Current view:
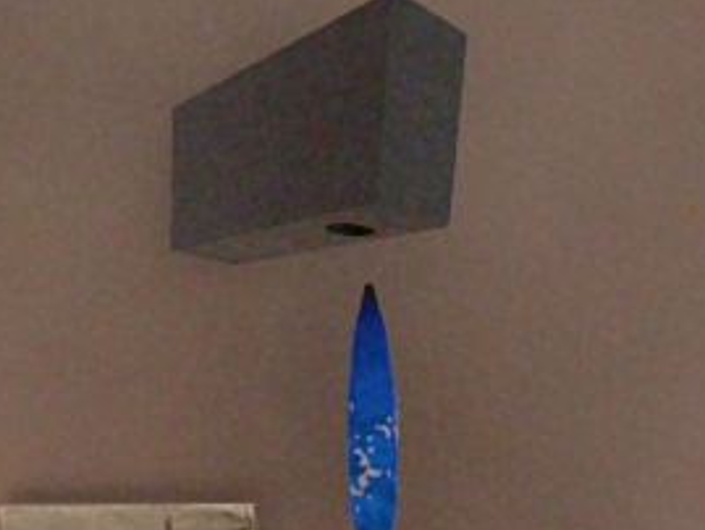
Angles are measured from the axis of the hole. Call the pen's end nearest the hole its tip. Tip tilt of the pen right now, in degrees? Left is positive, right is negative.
+5°

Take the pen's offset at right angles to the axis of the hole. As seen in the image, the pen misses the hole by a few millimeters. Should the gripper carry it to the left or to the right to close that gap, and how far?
To the left, 5 mm
